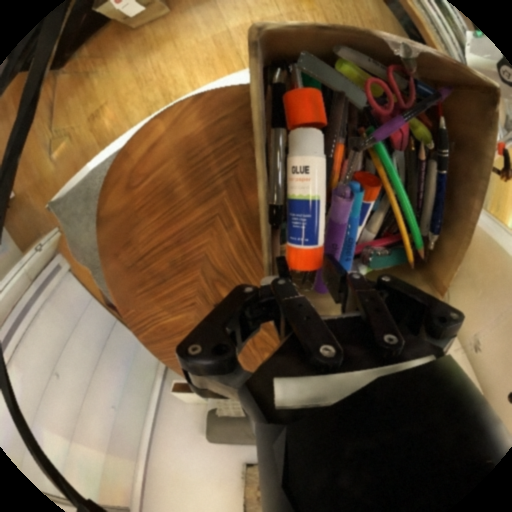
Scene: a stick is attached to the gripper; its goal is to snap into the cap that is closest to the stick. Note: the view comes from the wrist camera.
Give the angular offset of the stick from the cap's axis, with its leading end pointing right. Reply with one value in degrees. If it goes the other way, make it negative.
+6
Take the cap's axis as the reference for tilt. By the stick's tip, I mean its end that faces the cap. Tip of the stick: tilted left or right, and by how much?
Right by 6°
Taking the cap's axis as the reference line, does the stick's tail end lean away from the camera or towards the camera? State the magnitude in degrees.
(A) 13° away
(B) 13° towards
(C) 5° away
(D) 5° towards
D
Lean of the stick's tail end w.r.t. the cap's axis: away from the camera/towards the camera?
towards
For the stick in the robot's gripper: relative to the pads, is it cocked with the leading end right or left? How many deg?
1° right
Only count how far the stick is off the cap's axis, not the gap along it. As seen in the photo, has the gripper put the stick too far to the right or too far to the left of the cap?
It has put it too far to the left.
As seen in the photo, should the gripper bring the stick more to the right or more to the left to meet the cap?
It should bring it more to the right.
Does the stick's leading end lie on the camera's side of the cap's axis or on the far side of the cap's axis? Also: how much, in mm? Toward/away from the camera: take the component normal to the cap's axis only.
Hard to tell from this view: somewhere between 4.0 mm to the camera's side and 11.0 mm to the far side. A closer look or another angle would help.
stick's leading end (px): [305, 131]
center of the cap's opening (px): [307, 126]
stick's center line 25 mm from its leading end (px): [307, 165]
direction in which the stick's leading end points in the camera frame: [-0.03, -0.96, -0.27]
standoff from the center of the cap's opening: 3.1 mm
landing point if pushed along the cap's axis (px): [305, 127]
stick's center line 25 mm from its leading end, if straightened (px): [311, 165]
